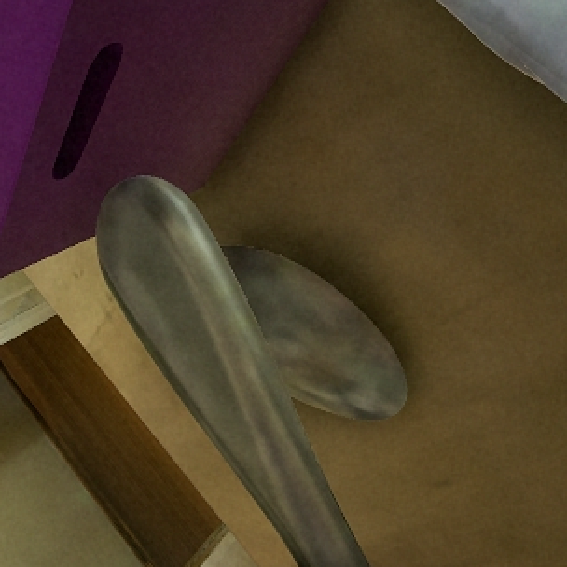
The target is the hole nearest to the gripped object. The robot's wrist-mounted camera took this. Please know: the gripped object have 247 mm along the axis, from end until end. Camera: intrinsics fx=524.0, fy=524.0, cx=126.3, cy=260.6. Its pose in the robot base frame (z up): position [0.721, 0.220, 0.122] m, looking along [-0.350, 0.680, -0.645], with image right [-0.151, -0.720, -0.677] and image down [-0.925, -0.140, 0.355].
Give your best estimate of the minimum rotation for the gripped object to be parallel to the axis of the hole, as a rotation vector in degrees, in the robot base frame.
[6, -5, 9]

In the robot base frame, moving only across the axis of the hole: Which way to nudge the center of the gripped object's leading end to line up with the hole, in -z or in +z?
+z

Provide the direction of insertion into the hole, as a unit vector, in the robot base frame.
[0.66, 0.75, 0.00]

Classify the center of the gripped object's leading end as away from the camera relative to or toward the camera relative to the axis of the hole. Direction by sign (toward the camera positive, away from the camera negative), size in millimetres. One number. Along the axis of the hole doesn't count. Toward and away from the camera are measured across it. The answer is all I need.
-8.6

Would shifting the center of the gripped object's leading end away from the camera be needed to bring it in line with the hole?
No

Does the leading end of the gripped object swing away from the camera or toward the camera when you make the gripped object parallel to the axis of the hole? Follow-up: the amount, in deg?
Away, 0.5°

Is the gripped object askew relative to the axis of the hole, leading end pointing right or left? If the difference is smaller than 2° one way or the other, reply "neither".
Right

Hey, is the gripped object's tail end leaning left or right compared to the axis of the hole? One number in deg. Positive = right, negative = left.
-11.7

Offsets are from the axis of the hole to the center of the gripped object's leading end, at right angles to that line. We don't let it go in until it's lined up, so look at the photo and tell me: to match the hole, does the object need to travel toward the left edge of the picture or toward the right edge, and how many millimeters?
Toward the right edge, 4.7 mm

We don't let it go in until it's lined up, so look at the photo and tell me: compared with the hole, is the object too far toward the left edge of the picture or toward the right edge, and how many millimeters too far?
Toward the left edge, 4.7 mm

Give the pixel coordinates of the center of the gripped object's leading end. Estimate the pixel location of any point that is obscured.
(112, 190)

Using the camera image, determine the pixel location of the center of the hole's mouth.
(84, 119)

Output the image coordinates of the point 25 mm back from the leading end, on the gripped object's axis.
(186, 318)

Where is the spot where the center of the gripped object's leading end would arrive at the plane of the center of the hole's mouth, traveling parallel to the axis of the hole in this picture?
(81, 157)
